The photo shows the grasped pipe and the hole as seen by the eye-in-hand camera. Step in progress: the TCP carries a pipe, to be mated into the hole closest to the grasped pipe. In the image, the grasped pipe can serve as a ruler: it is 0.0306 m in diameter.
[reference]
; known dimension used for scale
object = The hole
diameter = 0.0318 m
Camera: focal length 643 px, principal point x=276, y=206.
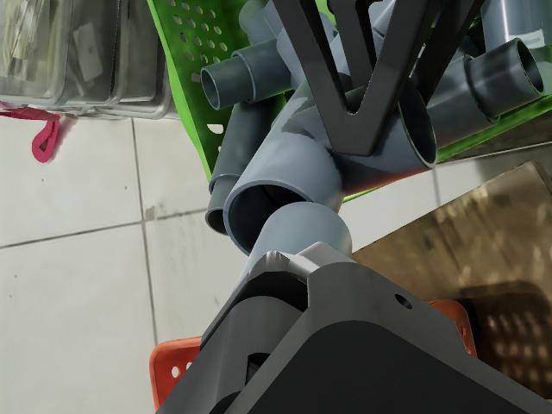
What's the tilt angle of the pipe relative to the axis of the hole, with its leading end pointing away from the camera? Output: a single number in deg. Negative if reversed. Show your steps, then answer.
Leading end at x=305, y=245
10 mm back along its center line: x=302, y=257
If it were straight, that would be at x=298, y=263
The difference has a component of 6.8 px closer to the camera
At about 2.38 px/mm, that's 6.8 / 2.38 = 2.9 mm
Its tail end leans asin(2.9 / 10) = 17° that way, so its leading end points farther from the camera
=> 17

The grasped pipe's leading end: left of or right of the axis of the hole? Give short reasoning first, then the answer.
Leading end at x=305, y=245, hole at x=274, y=226
Gap along the axis ≈ 7.2 mm
Pushed straight in, it lands at x=311, y=232
Its miss has a component of 36.0 px right
Scale that way ≈ 2.93 px/mm
Offset = 36.0 / 2.93 = 12.3 mm
=> right
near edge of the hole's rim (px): x=289, y=190
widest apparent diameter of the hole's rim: 95 px
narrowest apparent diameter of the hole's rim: 73 px
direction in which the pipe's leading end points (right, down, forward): [0.15, -0.33, 0.93]
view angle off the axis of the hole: 39°
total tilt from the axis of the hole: 17°
